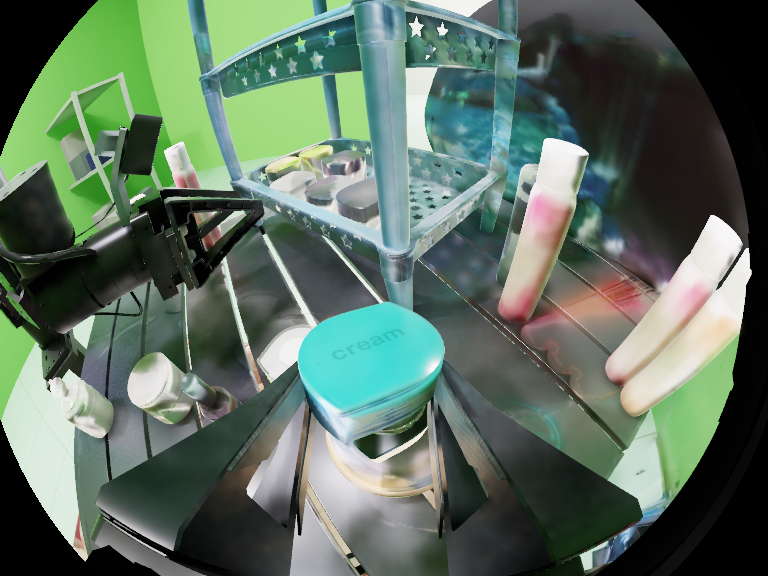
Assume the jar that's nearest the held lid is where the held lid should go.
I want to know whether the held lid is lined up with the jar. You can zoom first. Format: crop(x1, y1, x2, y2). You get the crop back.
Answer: crop(200, 250, 460, 510)
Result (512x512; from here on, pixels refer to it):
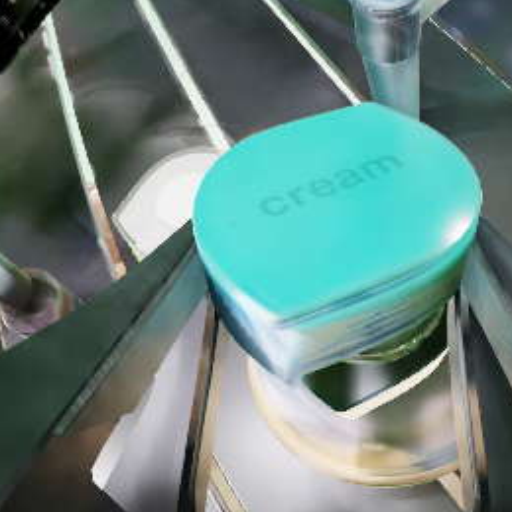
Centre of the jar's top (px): (365, 279)
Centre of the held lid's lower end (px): (337, 246)
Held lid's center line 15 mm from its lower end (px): (336, 183)
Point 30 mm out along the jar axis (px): (355, 216)
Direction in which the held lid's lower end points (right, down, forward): [-0.01, 0.89, 0.45]
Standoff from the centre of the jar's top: 25 mm
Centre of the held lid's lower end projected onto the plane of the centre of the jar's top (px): (349, 293)

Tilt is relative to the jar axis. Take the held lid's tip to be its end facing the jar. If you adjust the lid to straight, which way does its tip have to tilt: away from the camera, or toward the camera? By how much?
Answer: Away from the camera, 18 degrees

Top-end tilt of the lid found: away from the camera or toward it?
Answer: The top end is tilted 18° away from the camera.

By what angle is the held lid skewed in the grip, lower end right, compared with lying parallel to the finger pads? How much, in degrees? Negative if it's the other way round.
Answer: 1

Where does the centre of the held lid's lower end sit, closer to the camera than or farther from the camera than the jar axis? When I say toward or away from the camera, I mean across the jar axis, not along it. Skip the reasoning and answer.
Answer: Closer
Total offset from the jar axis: 5 mm
